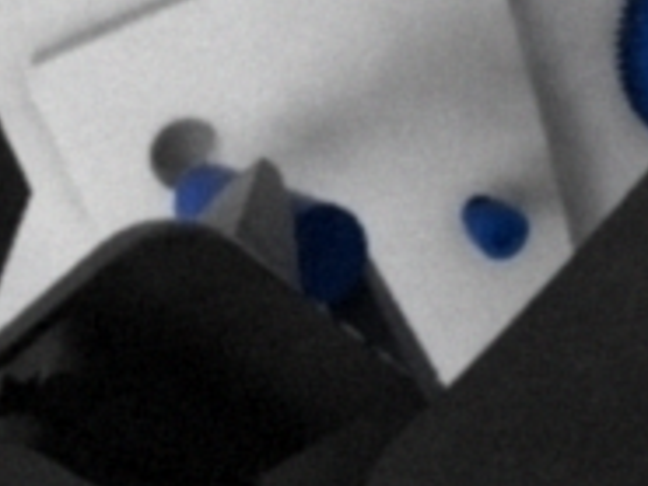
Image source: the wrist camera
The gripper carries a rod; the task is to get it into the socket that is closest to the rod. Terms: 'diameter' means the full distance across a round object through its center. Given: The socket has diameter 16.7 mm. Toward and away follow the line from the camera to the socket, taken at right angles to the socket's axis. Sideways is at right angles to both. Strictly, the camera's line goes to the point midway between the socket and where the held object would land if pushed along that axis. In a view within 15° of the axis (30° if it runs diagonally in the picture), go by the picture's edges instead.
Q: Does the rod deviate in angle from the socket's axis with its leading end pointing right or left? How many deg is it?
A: Left, 13 degrees

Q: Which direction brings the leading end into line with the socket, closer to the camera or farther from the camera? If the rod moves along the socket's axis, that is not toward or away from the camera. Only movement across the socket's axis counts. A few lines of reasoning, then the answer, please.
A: Leading end at (211, 203), socket at (189, 155)
Gap along the axis ≈ 18.4 mm
Pushed straight in, it lands at (195, 173)
Its miss has a component of 18.7 px farther from the camera
Scale that way ≈ 4.32 px/mm
Offset = 18.7 / 4.32 = 4.3 mm
Answer: Closer

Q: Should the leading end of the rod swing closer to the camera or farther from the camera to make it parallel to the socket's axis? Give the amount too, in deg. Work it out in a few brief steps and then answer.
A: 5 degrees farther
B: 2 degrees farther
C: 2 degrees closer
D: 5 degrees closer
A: Leading end at (211, 203)
30 mm back along its center line: (272, 232)
If it were straight, that would be at (243, 265)
The difference has a component of 13.8 px closer to the camera
At about 5.22 px/mm, that's 13.8 / 5.22 = 2.6 mm
Its rear end leans asin(2.6 / 30) = 5° that way, so its leading end points farther from the camera
Answer: D

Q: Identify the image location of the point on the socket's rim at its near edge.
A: (171, 122)

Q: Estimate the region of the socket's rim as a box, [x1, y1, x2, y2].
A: [150, 118, 227, 192]

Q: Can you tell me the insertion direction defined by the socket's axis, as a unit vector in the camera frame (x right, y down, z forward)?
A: [-0.22, -0.31, 0.93]

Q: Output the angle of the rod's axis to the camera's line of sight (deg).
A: 23 degrees

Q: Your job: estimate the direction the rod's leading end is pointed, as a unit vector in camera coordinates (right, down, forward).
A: [-0.38, -0.12, 0.92]
